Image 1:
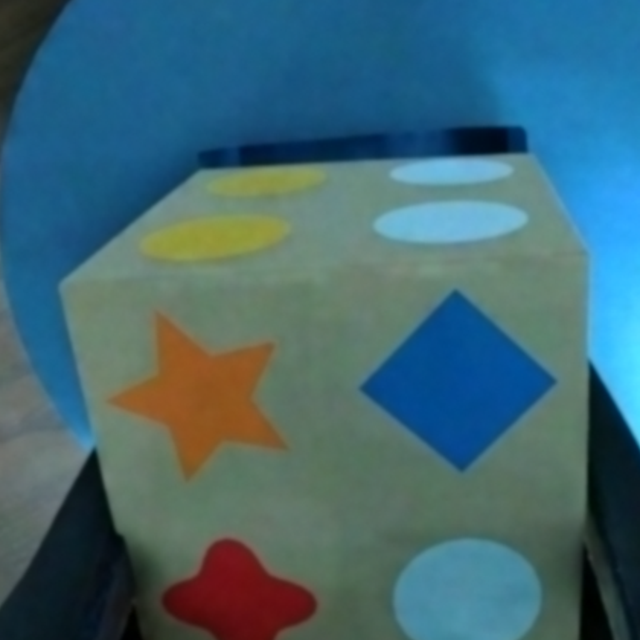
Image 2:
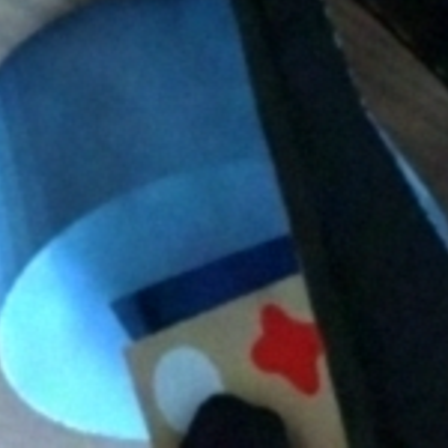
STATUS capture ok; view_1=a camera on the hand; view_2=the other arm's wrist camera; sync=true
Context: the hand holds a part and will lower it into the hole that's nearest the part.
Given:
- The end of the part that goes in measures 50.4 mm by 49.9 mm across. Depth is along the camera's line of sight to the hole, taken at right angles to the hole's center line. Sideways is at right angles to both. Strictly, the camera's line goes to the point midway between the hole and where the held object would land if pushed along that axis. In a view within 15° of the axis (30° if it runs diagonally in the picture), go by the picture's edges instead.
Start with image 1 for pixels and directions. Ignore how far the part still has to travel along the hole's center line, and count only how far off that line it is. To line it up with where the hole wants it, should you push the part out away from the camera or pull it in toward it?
Pull in
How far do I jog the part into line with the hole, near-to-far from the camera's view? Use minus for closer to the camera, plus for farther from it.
-0.9 mm
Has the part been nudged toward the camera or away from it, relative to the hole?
Away from it
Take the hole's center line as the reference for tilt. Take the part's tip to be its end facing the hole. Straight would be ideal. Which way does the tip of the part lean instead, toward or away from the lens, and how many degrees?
Away from the lens, 2°
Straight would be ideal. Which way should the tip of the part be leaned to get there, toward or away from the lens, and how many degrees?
Toward the lens, 2°
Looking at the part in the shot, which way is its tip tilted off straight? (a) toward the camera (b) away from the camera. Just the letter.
b
